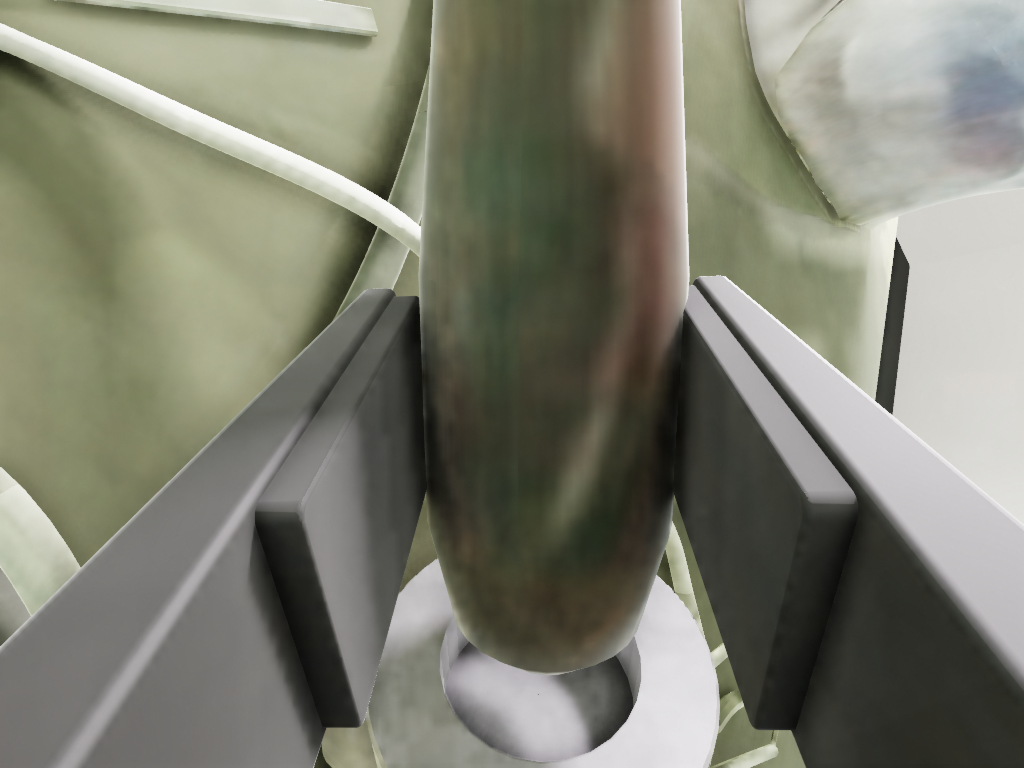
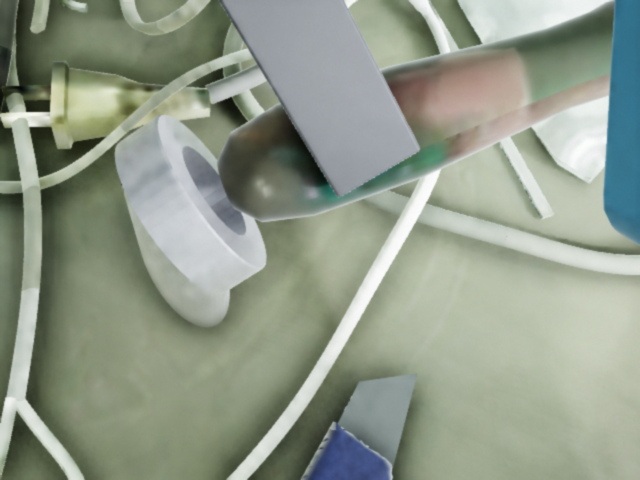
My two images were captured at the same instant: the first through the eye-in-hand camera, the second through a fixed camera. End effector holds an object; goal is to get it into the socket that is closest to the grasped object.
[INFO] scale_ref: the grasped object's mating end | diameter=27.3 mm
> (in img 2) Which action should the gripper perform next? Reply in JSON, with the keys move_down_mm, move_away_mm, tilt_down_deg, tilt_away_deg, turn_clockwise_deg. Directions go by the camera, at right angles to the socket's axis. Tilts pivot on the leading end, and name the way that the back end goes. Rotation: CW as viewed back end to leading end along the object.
{"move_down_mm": -0.1, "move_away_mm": 0.7, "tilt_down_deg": -14, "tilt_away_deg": -4, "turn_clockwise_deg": 0}
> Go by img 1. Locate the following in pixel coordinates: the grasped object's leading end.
[545, 643]
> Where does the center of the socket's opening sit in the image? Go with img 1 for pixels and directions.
[540, 654]
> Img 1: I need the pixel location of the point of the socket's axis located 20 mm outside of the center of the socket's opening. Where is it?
[543, 559]
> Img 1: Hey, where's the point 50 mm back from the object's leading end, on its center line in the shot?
[551, 297]
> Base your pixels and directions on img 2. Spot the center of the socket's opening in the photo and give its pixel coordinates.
[215, 190]
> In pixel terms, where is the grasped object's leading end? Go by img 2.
[222, 186]
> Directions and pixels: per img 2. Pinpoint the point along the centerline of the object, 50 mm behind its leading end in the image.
[394, 126]
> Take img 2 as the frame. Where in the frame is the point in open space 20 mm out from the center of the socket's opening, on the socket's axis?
[274, 151]
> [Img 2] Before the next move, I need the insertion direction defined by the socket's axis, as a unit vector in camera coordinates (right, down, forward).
[-0.84, 0.53, 0.16]
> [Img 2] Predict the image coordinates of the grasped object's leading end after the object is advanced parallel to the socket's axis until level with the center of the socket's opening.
[214, 191]
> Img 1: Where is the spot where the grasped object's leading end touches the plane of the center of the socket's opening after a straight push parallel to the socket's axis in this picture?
[544, 654]
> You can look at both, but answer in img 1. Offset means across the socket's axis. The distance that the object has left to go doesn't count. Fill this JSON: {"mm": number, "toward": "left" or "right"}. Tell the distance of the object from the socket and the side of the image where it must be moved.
{"mm": 0.7, "toward": "left"}
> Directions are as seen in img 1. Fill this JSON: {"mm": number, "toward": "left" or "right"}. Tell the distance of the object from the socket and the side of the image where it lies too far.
{"mm": 0.7, "toward": "right"}
